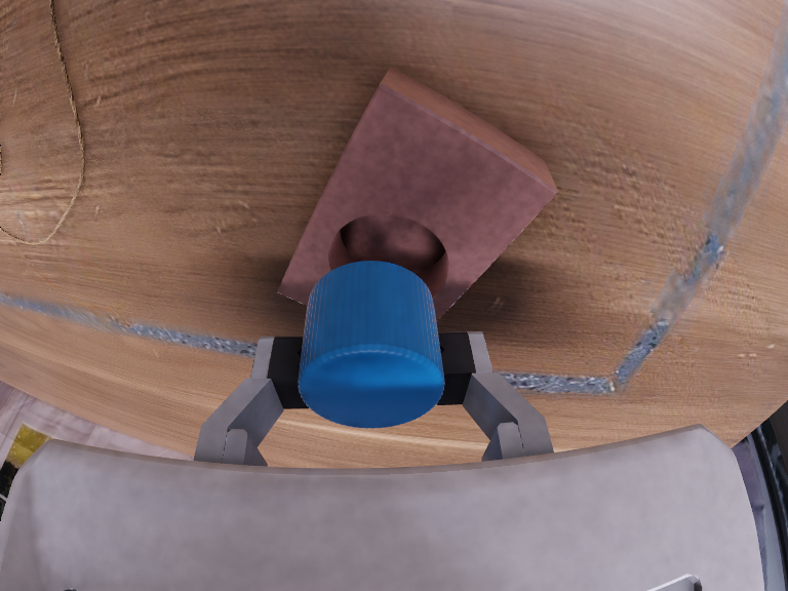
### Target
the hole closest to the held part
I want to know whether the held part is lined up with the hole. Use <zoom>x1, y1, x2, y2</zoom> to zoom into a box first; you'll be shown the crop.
<zoom>210, 150, 500, 440</zoom>
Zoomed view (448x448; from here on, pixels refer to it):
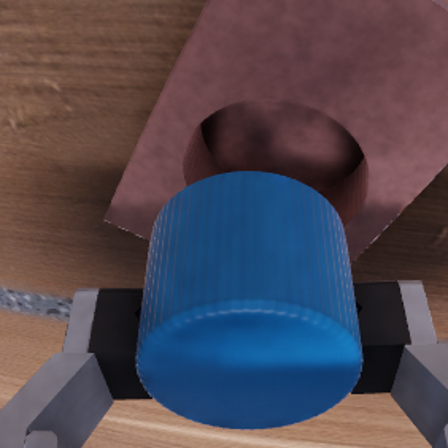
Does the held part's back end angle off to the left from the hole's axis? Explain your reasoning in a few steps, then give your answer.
Leading end at (248, 247)
30 mm back along its center line: (249, 363)
If it were straight, that would be at (223, 364)
The difference has a component of 25.5 px to the right
At about 5.49 px/mm, that's 25.5 / 5.49 = 4.6 mm
Its back end leans asin(4.6 / 30) = 9° that way, so its leading end points to the left
Answer: no
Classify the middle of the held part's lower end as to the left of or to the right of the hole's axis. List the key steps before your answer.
Leading end at (248, 247), hole at (274, 178)
Gap along the axis ≈ 26.3 mm
Pushed straight in, it lands at (265, 170)
Its miss has a component of 11.0 px to the left
Scale that way ≈ 4.08 px/mm
Offset = 11.0 / 4.08 = 2.7 mm
Answer: left
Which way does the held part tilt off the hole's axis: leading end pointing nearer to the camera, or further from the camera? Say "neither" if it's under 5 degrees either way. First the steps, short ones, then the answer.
If it were straight, the held part would be seen about 47° from end-on
It's seen about 45° from end-on
Its back end leans 47 - 45 = 2° nearer to the camera, so its leading end points further from the camera
Answer: neither
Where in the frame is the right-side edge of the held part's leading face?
(342, 256)
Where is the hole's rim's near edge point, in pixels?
(291, 101)
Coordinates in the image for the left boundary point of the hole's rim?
(182, 159)
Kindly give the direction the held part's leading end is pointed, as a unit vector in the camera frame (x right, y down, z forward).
[-0.05, -0.68, 0.73]
